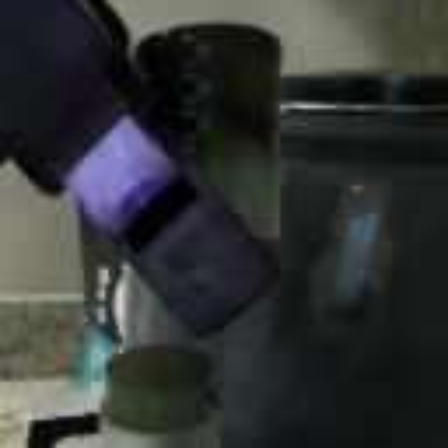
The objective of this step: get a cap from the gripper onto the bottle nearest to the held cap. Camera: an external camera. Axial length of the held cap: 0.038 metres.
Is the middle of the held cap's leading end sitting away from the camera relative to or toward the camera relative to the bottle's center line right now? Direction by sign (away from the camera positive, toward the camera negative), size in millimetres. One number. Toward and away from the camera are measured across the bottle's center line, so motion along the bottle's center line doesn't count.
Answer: -2.5

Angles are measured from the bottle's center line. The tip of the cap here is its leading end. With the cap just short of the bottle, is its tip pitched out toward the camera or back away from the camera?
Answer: Out toward the camera

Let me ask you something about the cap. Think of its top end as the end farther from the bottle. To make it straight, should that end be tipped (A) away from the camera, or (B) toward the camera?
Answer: B

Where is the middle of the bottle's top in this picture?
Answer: x=159, y=365

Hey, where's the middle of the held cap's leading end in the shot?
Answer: x=208, y=239

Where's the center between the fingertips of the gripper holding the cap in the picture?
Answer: x=246, y=305

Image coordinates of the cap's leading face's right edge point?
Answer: x=278, y=237

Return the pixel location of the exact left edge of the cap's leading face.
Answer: x=138, y=240

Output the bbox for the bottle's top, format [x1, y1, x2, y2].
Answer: [103, 344, 214, 391]

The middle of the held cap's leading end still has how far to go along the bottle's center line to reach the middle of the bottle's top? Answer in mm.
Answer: 31.5 mm

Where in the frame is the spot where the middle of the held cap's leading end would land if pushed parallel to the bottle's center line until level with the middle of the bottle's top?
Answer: x=205, y=370
